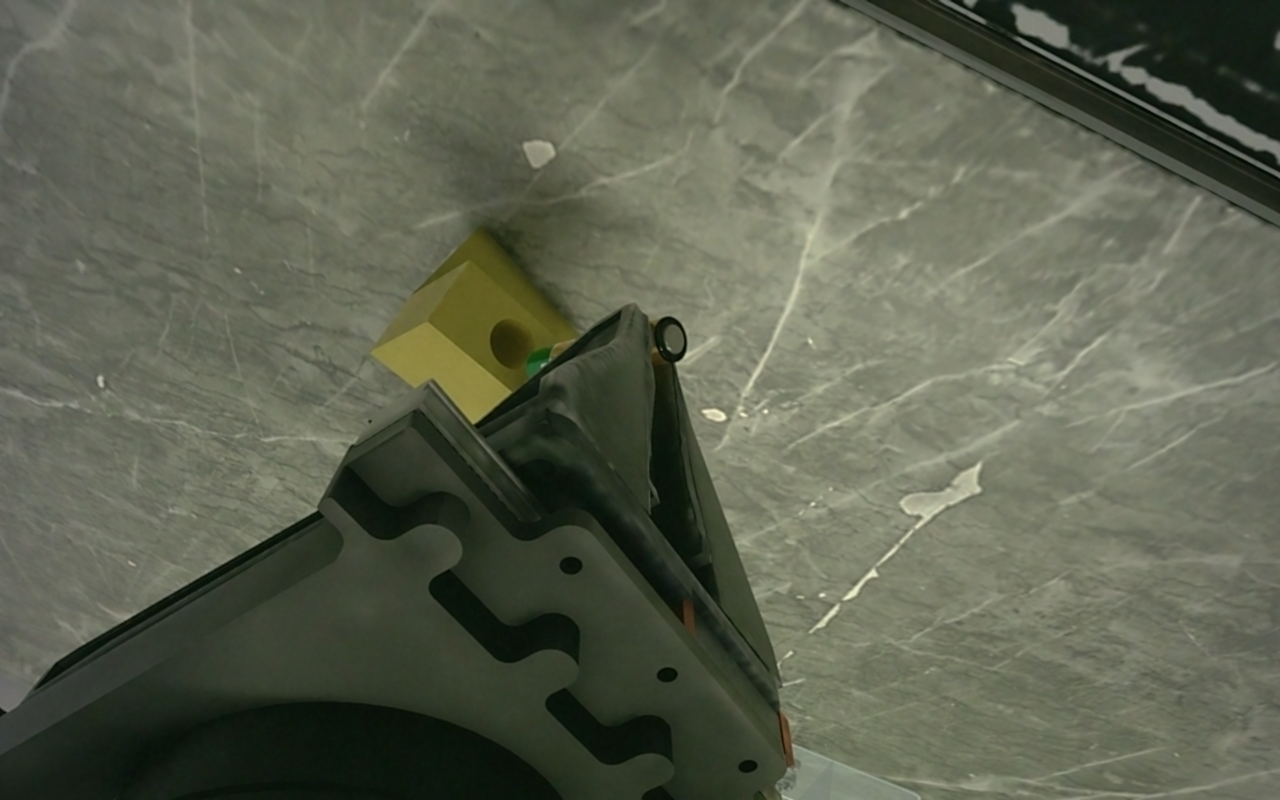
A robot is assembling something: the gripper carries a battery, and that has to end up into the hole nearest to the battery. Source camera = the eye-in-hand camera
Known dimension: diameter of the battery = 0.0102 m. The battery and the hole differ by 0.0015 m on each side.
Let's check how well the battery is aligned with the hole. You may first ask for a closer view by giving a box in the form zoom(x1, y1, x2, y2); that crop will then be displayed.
zoom(450, 310, 620, 480)
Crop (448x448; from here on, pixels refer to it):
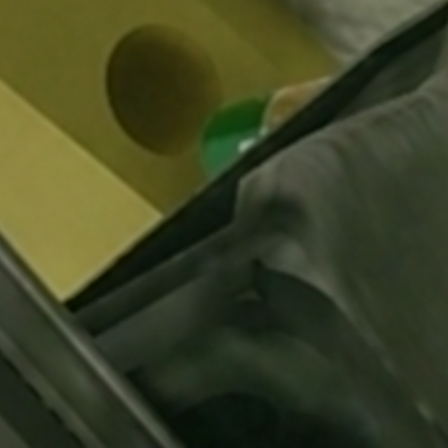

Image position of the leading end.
(232, 157)

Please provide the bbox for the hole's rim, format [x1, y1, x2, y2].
[105, 23, 222, 157]

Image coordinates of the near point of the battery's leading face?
(194, 173)

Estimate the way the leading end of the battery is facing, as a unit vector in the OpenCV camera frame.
[-0.74, 0.12, 0.66]

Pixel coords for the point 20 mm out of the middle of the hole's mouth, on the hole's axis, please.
(280, 42)

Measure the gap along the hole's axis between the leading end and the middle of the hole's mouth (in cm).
0.77

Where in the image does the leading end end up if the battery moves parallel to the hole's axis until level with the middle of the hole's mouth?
(189, 172)

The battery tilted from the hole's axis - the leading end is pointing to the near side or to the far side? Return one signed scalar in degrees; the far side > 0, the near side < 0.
-7

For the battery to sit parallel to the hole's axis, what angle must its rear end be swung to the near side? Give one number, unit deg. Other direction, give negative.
7

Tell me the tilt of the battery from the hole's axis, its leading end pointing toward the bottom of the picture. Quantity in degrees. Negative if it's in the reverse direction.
-5

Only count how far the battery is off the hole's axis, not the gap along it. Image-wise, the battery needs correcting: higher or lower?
Higher

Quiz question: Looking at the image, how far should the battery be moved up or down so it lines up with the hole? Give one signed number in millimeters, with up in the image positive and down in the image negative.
+8.3 mm
